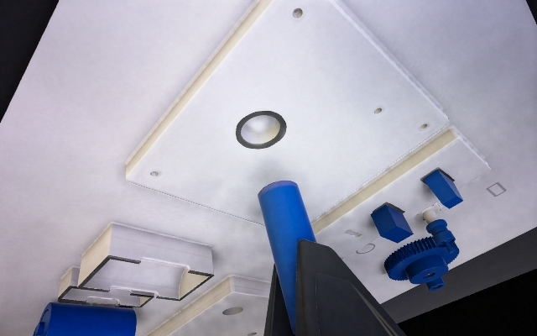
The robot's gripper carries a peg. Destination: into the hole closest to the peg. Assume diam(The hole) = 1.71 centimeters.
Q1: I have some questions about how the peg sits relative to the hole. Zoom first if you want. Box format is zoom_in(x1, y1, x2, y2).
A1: zoom_in(160, 50, 390, 280)
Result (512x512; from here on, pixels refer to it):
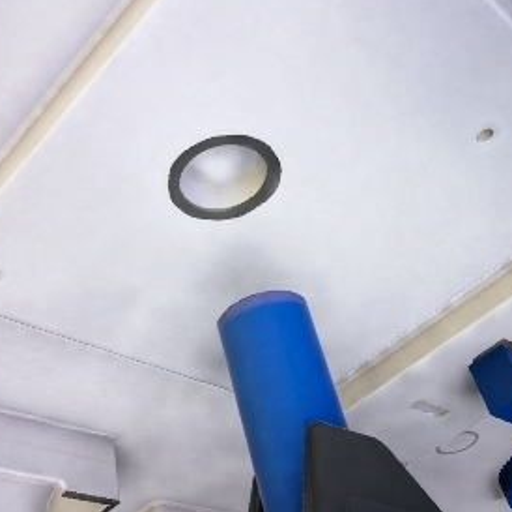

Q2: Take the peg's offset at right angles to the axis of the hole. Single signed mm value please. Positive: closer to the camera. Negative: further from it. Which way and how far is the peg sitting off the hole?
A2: -3.8

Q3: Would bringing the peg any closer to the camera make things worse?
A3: No

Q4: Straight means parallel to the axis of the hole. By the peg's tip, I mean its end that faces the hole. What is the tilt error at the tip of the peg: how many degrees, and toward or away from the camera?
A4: 9° toward the camera
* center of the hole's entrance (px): [224, 179]
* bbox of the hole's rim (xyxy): [179, 145, 267, 212]
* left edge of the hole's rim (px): [180, 191]
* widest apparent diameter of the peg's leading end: 93 px
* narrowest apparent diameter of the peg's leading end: 42 px
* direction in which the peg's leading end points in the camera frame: [-0.24, -0.83, 0.51]
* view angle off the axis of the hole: 44°
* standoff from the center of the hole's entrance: 29.7 mm
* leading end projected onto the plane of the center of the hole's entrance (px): [228, 193]
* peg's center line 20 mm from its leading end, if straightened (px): [289, 416]
